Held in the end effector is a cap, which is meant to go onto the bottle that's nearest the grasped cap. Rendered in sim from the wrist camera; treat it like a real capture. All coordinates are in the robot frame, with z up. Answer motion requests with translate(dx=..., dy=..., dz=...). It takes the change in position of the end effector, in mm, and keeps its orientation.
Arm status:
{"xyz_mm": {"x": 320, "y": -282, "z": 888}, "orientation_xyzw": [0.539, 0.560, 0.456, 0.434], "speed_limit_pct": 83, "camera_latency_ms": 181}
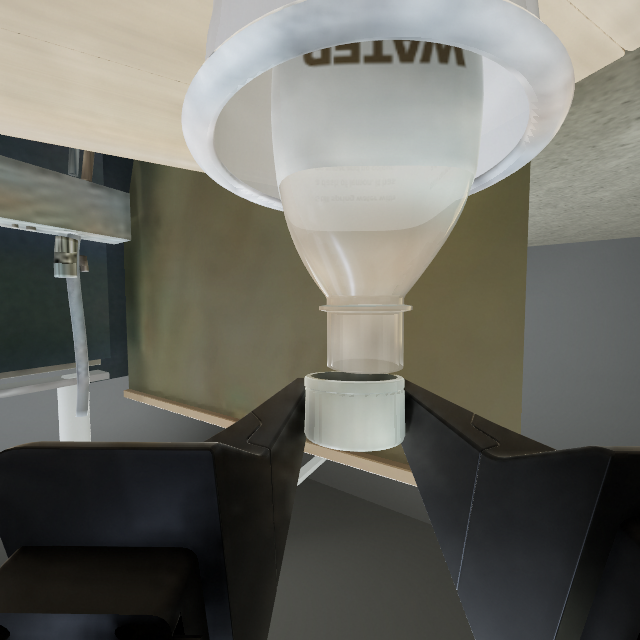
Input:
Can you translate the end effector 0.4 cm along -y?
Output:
translate(dx=0, dy=-4, dz=0)
